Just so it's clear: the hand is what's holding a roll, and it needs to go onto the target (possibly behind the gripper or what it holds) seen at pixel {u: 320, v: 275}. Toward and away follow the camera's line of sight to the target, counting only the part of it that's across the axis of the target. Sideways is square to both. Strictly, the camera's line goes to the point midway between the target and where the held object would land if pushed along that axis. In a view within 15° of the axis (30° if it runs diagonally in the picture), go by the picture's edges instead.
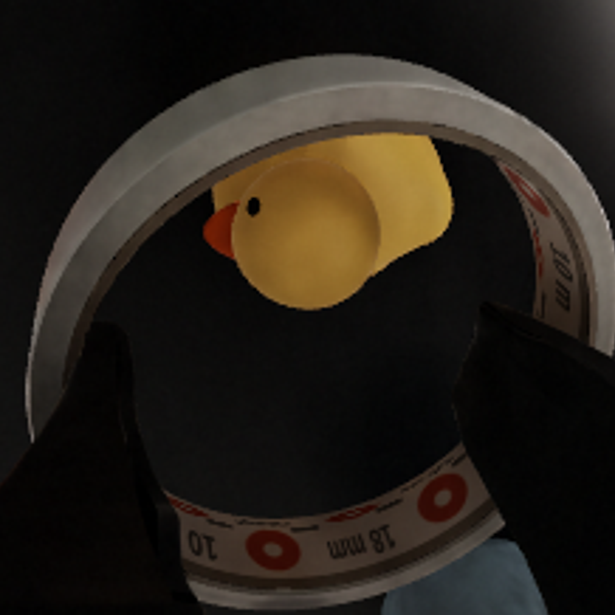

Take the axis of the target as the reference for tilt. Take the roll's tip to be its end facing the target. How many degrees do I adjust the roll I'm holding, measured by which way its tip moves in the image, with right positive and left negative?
4.8°

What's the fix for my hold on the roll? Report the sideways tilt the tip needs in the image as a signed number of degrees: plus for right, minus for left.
4.8°

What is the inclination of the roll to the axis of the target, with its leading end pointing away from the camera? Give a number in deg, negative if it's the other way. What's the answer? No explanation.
5.9

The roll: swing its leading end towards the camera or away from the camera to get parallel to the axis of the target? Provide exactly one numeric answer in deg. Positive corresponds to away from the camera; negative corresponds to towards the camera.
-5.9

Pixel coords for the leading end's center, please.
(320, 337)

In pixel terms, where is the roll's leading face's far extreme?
(378, 521)

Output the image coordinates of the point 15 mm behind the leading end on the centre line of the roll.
(344, 390)

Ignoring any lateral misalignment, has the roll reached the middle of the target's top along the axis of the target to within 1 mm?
no

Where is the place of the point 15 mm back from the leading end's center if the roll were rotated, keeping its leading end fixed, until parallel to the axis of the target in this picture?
(338, 401)

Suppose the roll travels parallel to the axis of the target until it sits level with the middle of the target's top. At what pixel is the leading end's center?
(301, 278)
